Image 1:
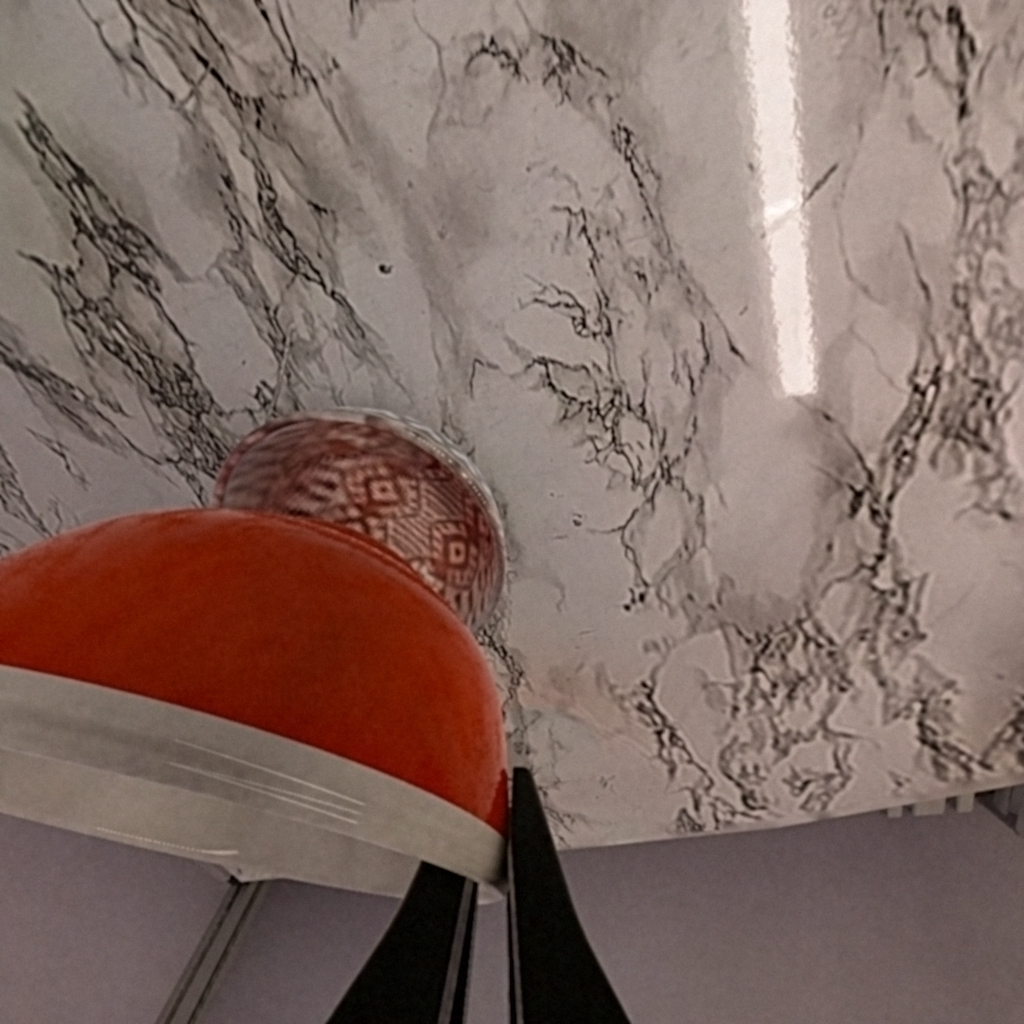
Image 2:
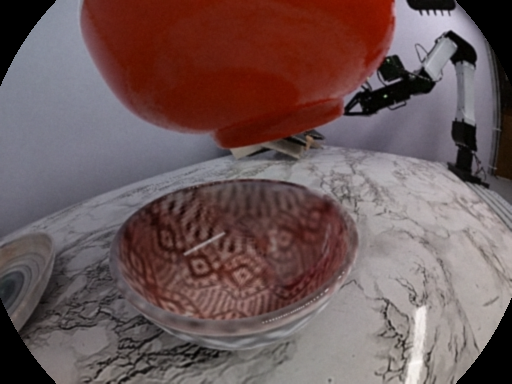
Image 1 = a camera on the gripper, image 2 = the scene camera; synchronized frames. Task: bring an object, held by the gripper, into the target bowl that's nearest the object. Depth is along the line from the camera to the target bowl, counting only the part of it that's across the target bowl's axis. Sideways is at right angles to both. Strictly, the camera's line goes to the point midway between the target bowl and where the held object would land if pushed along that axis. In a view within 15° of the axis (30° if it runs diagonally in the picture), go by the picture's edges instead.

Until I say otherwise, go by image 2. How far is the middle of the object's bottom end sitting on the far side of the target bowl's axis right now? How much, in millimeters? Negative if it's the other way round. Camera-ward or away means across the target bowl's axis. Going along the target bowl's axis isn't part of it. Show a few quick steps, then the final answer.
Image 2: leading end at (279, 124), target bowl at (229, 214)
Image 1: leading end at (339, 582), target bowl at (358, 559)
Let g be the gap along the axis, d the offset away from image 2's camera, and s the offset to the right in image 2
s ≈ 24.5 mm
In image 2 it looks 33.3 mm out along the axis: 0.89 g + 0.45 d - 0.07 s = 33.3
In image 1 it looks -0.4 mm across the axis (right is positive): -0.99 d - 0.15 s = -0.4
Solving: g = 41.0 mm, d = -3.3 mm
Final answer: -3.3
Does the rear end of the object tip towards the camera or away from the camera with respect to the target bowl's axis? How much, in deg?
Towards, 5°
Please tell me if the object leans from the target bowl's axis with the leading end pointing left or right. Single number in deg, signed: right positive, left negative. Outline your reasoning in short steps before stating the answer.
Leading end at (279, 124)
50 mm back along its center line: (241, 15)
If it were straight, that would be at (272, 16)
The difference has a component of 32.4 px left
At about 2.44 px/mm, that's 32.4 / 2.44 = 13.3 mm
Its rear end leans asin(13.3 / 50) = 15° that way, so its leading end points right
Final answer: 15
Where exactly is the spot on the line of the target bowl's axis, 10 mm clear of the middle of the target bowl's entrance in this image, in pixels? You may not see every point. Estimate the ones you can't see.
(226, 195)
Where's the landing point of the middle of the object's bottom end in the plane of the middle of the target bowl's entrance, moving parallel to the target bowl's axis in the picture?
(280, 214)
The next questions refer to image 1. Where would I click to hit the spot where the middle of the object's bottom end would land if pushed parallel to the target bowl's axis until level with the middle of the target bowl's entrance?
(387, 517)
